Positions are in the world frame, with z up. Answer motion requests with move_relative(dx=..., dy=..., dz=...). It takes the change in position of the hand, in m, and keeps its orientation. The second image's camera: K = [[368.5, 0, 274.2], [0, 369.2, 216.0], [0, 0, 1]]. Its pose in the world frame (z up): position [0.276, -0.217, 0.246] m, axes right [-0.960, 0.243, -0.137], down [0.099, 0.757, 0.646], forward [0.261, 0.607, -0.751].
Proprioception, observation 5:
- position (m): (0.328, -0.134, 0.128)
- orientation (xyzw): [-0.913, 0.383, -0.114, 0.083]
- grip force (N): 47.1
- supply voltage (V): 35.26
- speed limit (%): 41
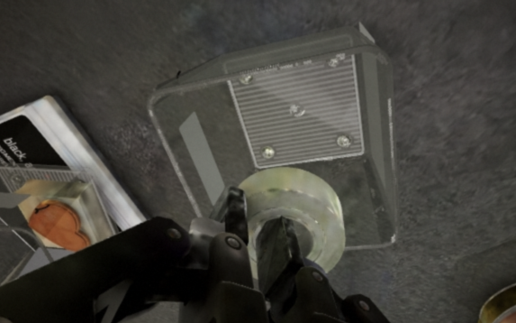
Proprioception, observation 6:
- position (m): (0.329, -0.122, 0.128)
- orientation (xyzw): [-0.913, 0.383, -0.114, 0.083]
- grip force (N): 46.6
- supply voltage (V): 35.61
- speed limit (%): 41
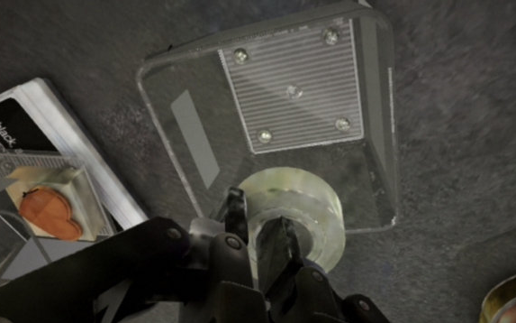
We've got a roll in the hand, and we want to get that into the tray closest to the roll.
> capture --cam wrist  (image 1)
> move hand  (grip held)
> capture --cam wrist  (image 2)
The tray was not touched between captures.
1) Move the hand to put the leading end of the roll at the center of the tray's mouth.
move_relative(dx=-0.003, dy=-0.028, dz=-0.008)
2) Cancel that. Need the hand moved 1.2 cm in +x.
move_relative(dx=0.012, dy=0.000, dz=0.000)
